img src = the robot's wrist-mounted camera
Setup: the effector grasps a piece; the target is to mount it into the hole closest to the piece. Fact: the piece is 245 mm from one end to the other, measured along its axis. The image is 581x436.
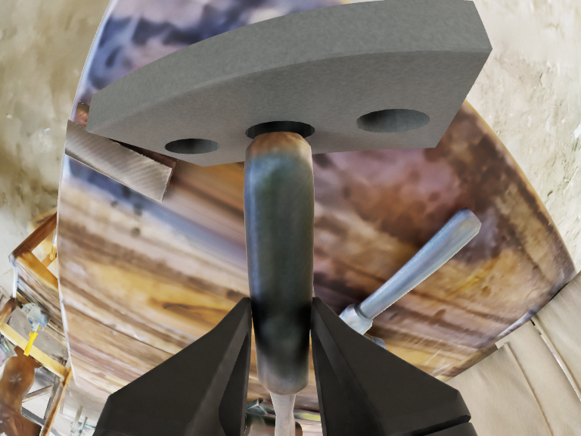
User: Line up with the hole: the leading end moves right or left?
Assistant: Right
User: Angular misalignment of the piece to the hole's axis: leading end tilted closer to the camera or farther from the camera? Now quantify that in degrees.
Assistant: Closer, 3 degrees
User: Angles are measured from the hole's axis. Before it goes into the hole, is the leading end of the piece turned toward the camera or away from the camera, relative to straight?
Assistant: toward
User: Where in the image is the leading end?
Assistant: [277, 137]
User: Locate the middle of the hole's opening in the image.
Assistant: [279, 132]
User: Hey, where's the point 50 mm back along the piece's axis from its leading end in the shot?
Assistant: [279, 261]
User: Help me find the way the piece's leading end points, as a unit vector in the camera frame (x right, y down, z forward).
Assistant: [-0.02, -1.00, -0.02]
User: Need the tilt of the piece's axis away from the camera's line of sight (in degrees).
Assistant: 74 degrees
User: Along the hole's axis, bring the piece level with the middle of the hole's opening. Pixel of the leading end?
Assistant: [277, 134]
